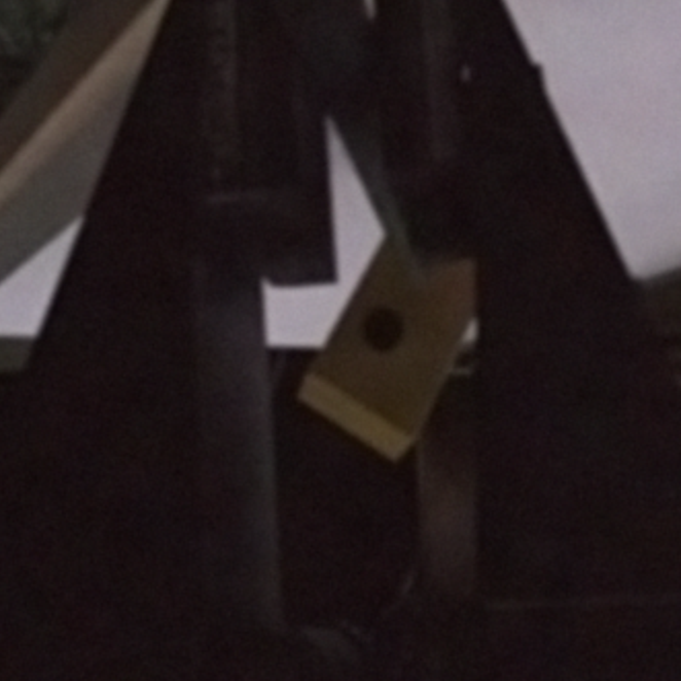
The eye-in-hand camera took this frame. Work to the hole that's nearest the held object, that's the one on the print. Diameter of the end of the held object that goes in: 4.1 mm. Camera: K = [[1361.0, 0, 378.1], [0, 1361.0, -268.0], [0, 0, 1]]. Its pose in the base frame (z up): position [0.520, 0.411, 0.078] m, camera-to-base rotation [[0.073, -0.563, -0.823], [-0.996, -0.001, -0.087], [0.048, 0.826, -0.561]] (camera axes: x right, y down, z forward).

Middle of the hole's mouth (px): (383, 328)
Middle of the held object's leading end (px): (419, 277)
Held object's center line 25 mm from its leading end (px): (411, 254)
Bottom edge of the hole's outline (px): (383, 352)
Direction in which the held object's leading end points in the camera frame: [0.07, 0.48, 0.87]
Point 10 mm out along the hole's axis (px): (390, 315)
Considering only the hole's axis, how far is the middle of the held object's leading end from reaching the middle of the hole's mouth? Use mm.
Can't tell exactly from nearly end-on: probably 0 to 22 mm. A side view would help.
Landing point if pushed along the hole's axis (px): (417, 280)
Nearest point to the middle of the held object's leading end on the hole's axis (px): (384, 326)
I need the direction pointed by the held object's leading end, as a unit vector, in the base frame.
[-0.98, -0.15, -0.09]
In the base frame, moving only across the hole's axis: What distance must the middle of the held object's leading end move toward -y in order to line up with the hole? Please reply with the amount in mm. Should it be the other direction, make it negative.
-5.9
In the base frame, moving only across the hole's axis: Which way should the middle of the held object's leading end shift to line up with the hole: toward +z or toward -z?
+z
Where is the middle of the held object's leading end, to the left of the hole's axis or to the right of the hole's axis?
Right
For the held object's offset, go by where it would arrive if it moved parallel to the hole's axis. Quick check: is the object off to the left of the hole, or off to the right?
It's off to the right.
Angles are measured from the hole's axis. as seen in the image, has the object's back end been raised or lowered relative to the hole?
it's been lowered.
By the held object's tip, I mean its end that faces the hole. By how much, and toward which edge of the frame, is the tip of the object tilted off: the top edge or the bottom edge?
6° toward the top edge
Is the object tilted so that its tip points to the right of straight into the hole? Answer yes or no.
yes
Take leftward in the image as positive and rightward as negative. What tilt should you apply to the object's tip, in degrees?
10°
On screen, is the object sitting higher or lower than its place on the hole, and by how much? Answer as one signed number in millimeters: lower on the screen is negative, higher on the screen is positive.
+7.2 mm
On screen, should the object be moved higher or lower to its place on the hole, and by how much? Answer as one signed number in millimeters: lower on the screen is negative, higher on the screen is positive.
-7.2 mm
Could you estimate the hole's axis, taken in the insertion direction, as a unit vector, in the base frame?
[-1.00, 0.04, 0.00]
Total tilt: 12°
